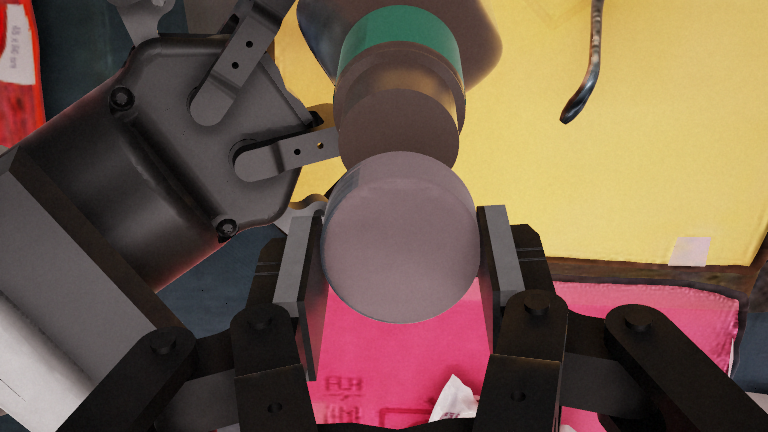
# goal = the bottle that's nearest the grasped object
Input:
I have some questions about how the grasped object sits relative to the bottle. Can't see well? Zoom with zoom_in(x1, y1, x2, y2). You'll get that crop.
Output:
zoom_in(230, 40, 580, 390)
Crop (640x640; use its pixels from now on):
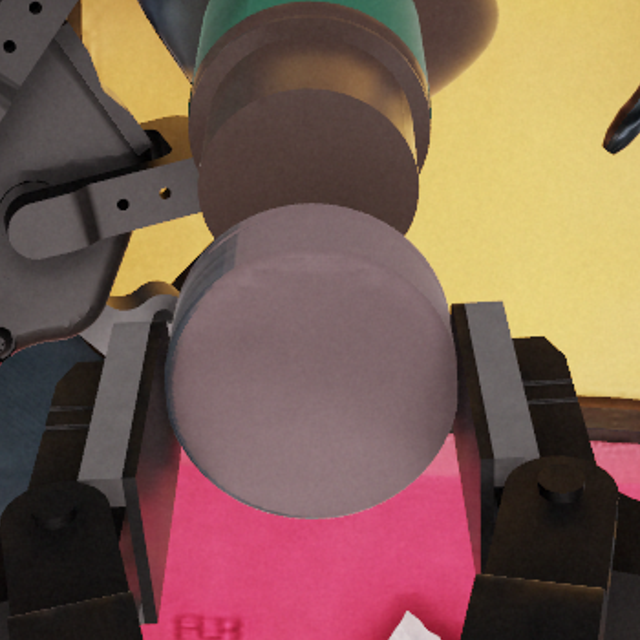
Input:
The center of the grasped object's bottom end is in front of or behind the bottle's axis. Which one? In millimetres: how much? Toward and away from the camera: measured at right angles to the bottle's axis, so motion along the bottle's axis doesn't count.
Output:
Behind, 17.0 mm
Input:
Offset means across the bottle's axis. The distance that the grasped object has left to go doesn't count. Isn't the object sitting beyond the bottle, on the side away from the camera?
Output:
Yes
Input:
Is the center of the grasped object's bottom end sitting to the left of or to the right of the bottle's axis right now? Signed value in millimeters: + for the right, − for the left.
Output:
0.4
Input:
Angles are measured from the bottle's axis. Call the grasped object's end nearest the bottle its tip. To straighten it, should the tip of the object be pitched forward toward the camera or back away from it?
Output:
The tip should be pitched forward toward the camera.
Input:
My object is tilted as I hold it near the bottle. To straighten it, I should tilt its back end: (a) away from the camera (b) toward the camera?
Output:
a
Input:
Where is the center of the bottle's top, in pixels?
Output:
x=308, y=191
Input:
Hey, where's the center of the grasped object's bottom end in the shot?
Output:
x=311, y=334
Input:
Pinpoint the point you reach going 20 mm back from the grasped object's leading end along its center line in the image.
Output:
x=311, y=393
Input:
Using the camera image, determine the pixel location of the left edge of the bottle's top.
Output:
x=196, y=192
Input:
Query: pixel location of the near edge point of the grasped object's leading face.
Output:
x=311, y=202
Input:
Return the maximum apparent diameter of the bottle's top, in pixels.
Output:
222 px
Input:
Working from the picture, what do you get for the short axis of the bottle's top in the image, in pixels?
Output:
197 px
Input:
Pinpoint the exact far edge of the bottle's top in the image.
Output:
x=308, y=288
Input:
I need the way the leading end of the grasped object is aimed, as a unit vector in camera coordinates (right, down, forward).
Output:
[0.02, -0.37, 0.93]
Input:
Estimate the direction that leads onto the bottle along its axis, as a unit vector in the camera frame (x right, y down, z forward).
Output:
[0.01, -0.53, 0.85]
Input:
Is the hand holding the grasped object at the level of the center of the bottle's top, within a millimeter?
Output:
No
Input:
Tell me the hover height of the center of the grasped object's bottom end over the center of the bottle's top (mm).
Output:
11.2 mm
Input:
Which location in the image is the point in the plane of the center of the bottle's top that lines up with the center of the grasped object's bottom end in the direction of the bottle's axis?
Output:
x=311, y=294
